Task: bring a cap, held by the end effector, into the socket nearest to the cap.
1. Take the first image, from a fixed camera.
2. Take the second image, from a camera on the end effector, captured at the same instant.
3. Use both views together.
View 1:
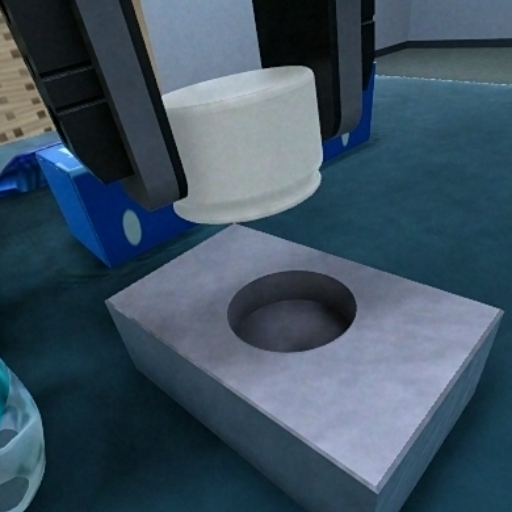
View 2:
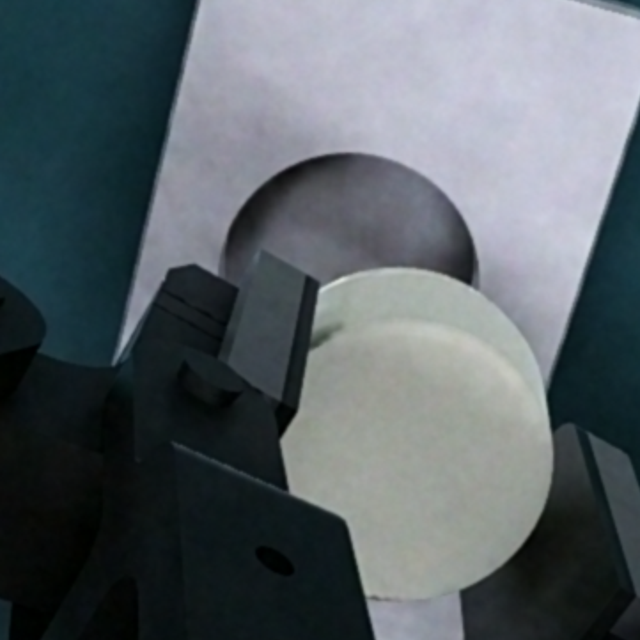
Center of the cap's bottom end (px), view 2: (396, 400)
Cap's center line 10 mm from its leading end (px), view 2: (397, 435)
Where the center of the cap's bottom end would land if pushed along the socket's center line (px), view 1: (263, 315)
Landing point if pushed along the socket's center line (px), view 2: (390, 322)

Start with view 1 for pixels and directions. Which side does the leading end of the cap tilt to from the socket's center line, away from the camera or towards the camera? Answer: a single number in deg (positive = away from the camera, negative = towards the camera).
-2

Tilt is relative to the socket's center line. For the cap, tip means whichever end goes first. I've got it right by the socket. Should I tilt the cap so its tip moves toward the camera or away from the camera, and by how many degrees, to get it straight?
Tip away from the camera, 2°
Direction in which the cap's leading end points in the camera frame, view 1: [0.19, 0.77, 0.60]

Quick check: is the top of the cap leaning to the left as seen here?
Yes.

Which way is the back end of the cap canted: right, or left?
It's canted left.
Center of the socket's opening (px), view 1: (290, 306)

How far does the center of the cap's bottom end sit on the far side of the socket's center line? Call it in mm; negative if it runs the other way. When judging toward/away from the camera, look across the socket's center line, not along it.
-2

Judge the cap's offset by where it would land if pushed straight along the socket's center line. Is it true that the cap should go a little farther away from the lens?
Yes
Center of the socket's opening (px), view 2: (348, 284)
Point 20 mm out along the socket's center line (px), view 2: (347, 324)
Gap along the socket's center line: 33 mm
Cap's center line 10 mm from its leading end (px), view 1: (236, 139)
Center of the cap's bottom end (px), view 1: (245, 190)
